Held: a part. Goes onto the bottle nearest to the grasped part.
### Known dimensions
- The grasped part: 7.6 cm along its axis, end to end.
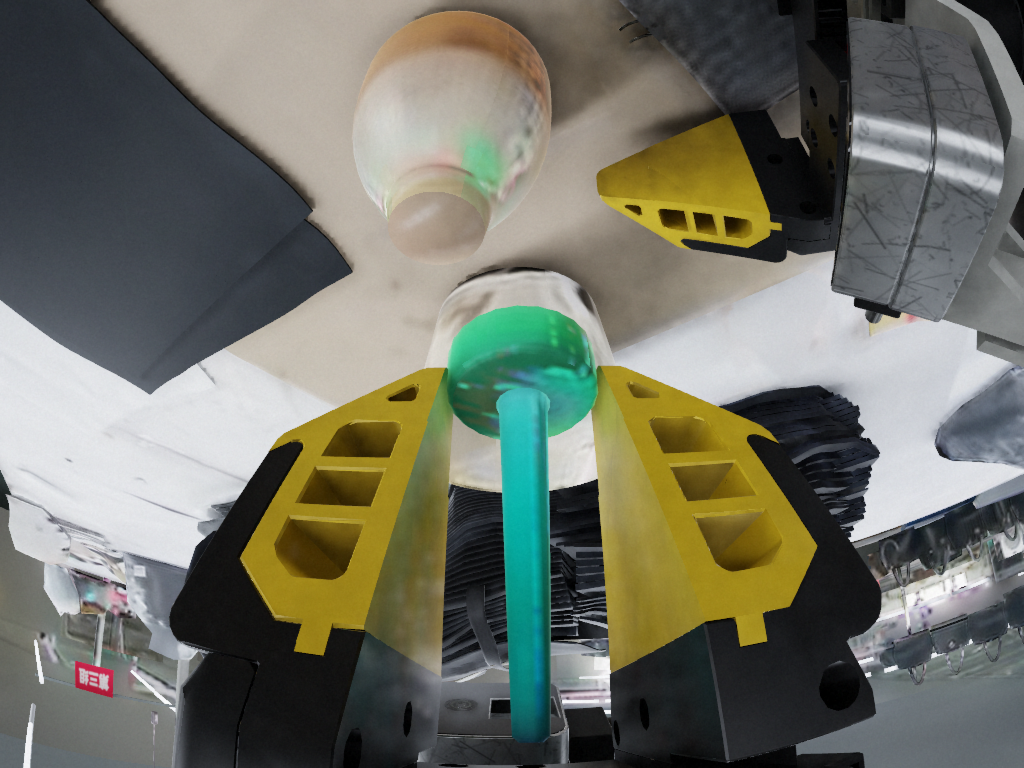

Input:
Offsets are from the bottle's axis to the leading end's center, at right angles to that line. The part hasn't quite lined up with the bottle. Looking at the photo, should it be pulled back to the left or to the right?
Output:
It should be pulled back to the left.
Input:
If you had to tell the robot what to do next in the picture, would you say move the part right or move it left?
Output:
I'd say move it left.
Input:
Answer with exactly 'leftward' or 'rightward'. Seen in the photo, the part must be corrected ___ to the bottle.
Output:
leftward
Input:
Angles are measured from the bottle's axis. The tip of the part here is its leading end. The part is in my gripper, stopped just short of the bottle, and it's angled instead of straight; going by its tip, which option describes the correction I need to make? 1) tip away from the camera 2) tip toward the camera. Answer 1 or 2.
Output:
2
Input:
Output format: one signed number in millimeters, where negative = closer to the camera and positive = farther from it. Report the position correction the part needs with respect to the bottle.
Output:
-9.1
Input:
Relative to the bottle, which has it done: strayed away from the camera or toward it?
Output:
away
